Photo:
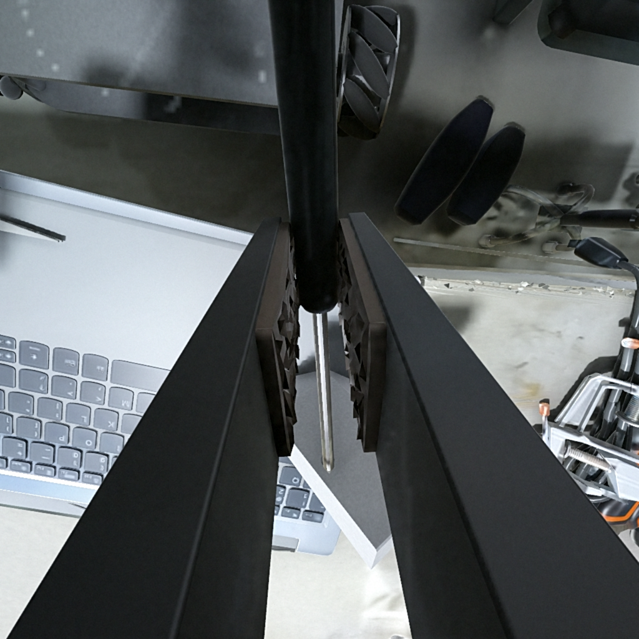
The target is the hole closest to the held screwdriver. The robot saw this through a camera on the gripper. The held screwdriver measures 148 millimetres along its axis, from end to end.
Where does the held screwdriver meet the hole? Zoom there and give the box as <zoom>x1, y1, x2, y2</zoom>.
<zoom>260, 400, 390, 530</zoom>
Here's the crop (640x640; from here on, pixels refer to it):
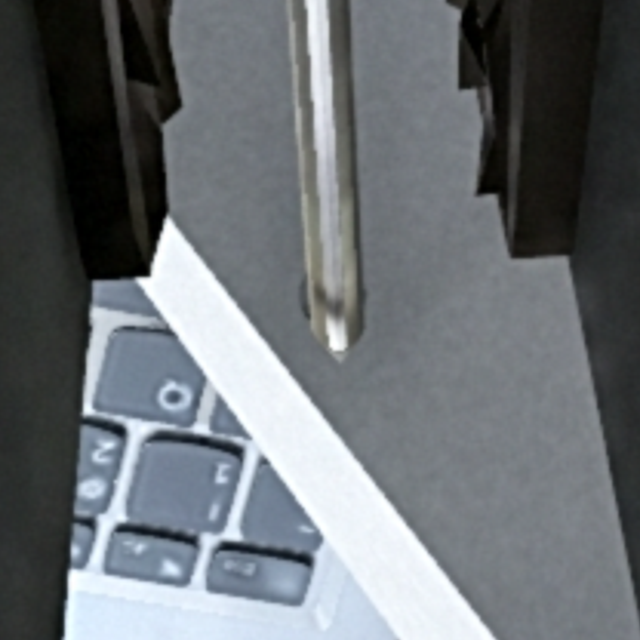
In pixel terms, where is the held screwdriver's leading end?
(340, 363)
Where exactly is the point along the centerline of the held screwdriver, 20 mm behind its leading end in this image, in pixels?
(330, 191)
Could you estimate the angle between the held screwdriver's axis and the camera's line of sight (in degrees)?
34.0
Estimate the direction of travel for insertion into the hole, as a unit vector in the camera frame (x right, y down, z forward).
[-0.03, 0.81, 0.58]
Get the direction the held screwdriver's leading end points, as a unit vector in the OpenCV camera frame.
[0.05, 0.86, 0.50]
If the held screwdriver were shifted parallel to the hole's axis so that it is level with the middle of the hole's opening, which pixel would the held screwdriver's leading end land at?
(338, 391)
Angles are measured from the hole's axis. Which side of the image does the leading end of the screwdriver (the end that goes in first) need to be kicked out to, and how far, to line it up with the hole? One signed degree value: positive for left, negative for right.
5.1°
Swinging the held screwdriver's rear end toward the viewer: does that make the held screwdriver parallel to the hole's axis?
Yes
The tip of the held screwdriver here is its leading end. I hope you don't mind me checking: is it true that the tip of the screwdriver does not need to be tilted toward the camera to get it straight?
Yes
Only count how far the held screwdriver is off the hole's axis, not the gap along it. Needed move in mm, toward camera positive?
-7.8 mm
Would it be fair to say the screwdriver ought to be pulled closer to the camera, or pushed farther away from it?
pushed
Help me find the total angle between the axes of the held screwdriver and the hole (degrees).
6.9
